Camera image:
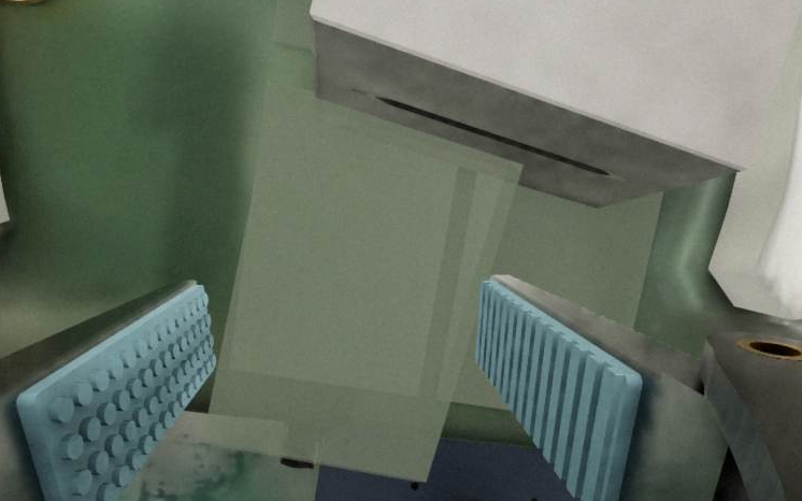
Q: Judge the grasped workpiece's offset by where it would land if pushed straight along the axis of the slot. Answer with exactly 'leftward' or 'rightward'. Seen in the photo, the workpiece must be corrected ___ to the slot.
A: rightward

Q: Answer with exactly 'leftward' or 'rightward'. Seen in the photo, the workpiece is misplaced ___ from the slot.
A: leftward

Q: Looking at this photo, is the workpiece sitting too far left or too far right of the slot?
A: It's sitting too far left.

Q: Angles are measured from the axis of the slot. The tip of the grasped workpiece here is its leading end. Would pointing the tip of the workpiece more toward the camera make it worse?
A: Yes

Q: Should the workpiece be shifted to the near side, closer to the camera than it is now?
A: No

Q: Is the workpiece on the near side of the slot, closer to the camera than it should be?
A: Yes

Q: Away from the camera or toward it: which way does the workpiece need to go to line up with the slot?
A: away
